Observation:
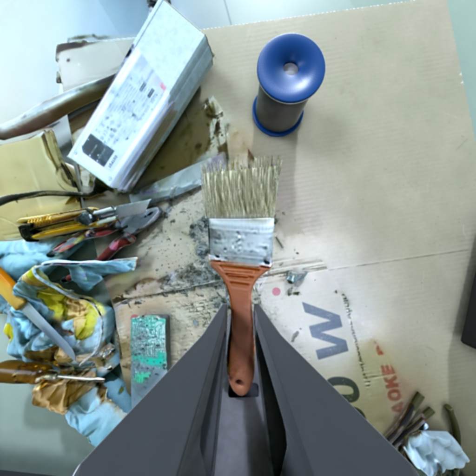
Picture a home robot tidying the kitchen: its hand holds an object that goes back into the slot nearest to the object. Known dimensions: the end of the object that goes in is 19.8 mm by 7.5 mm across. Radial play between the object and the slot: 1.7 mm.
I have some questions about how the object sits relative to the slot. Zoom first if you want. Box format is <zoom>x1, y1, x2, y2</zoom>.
<zoom>180, 326, 330, 476</zoom>
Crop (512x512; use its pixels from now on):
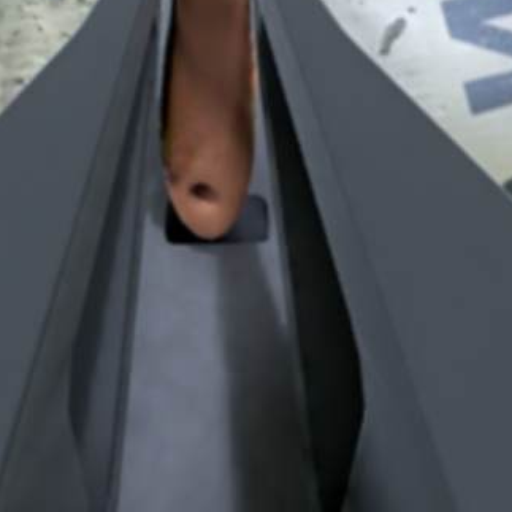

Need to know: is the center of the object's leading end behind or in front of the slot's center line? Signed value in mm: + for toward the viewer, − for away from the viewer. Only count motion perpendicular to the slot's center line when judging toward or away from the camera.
5.2

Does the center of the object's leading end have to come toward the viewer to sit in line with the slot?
No

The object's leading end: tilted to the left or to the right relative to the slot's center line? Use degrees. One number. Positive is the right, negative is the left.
-1

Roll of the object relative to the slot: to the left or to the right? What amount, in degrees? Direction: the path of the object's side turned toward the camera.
Left, 13°

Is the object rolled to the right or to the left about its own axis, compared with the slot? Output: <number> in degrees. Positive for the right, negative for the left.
-13

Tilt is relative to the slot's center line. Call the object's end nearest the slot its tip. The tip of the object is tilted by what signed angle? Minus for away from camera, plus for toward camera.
-10°

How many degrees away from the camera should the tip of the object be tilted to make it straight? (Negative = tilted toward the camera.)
-10°

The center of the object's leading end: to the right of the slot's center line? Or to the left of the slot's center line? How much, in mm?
Left, 2.0 mm

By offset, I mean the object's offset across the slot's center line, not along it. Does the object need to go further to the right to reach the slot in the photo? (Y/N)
Y
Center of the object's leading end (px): (208, 222)
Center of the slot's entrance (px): (217, 218)
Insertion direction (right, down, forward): [0.02, 1.00, 0.01]
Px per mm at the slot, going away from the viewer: 4.5
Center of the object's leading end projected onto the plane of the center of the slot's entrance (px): (208, 243)
